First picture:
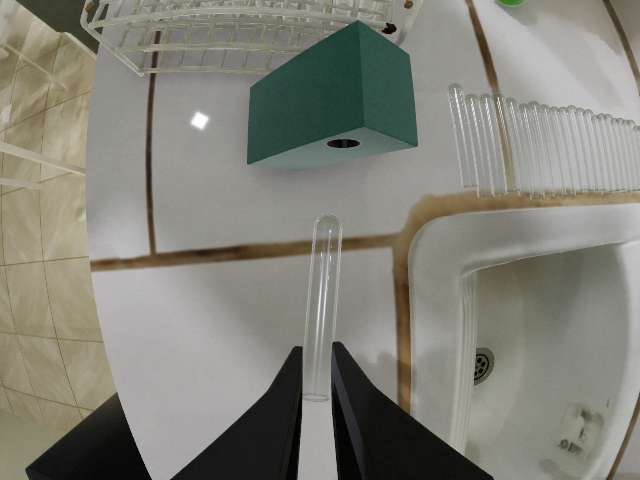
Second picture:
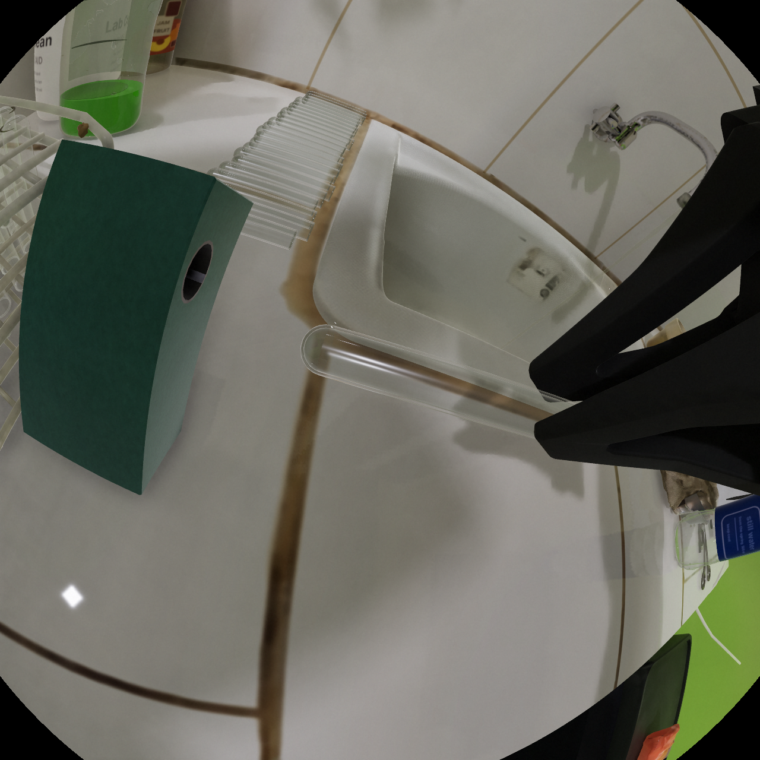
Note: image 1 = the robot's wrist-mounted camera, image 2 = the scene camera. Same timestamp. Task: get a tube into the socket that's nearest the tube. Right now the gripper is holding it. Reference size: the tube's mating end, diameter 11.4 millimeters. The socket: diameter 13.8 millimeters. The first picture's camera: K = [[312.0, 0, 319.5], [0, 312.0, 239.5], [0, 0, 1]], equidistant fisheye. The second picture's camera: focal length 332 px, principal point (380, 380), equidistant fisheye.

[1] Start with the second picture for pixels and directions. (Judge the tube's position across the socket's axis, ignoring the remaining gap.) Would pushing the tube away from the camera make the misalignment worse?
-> No
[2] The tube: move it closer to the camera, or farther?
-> Farther
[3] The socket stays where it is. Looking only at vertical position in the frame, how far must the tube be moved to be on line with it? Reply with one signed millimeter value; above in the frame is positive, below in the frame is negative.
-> +6.1 mm
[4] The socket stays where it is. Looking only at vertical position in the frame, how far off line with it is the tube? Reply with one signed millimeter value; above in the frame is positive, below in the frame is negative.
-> -6.1 mm
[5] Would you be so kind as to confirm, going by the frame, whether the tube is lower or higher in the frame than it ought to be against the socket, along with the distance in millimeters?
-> Lower, 6.1 mm
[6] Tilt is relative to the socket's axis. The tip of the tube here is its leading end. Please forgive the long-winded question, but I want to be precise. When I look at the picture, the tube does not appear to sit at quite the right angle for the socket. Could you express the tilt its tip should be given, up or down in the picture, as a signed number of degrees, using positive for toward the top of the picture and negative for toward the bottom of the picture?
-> +6.0°
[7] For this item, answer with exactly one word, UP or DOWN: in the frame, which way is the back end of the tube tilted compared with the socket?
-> UP
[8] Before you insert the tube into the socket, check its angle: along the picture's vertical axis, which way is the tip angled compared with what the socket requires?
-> Down
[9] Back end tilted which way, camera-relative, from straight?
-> Toward the camera.
